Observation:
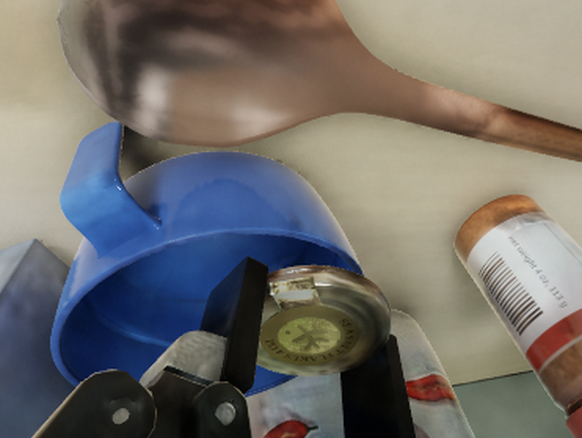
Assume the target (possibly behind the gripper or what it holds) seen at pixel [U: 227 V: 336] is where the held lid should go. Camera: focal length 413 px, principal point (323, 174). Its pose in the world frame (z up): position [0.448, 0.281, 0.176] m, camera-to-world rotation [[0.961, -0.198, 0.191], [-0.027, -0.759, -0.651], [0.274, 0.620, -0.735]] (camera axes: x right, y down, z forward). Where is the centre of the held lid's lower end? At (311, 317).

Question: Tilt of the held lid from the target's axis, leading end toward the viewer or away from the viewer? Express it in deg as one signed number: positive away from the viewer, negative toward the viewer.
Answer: 5
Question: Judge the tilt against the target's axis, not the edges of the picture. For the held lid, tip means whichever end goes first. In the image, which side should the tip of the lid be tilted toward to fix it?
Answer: Left
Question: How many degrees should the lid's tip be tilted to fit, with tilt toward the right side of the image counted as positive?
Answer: -14°
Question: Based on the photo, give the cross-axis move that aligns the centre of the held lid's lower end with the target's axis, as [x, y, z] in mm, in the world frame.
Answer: [-28.6, -21.8, 0.0]
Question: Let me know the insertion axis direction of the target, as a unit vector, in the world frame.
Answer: [0.00, 0.00, -1.00]
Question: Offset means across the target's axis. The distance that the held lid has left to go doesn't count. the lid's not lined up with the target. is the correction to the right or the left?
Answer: to the left
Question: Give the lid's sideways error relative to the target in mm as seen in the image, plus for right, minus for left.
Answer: +28.3 mm
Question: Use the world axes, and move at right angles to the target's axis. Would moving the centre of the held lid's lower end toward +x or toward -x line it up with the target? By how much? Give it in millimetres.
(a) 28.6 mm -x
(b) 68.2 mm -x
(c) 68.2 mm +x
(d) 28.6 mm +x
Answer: a
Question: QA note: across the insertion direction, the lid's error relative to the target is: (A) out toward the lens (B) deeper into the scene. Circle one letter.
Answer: A
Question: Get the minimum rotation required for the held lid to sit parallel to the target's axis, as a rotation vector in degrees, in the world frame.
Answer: [5, 14, 0]
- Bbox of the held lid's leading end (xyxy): [232, 263, 390, 361]
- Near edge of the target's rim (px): (196, 241)
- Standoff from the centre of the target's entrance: 14.4 mm
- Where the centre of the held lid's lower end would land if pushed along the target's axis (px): (300, 280)
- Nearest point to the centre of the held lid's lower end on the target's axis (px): (231, 375)
